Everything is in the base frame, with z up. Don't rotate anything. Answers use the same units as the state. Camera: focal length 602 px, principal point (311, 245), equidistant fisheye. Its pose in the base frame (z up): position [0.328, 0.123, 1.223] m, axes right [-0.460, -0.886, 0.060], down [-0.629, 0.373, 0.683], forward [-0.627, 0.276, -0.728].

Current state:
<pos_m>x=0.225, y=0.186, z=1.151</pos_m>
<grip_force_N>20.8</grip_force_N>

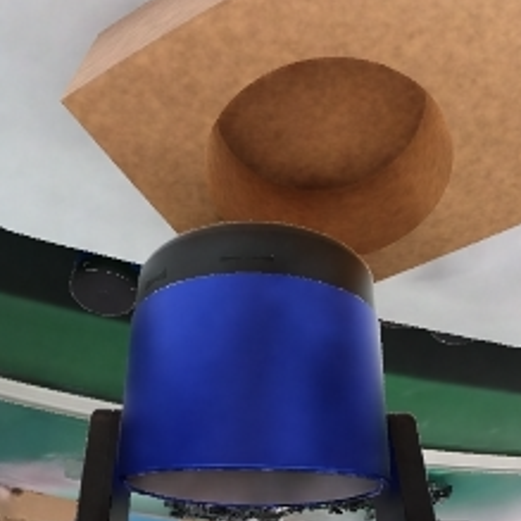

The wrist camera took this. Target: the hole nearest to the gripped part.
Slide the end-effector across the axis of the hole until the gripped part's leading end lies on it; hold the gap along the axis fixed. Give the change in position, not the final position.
x=0.010, y=-0.027, z=0.000
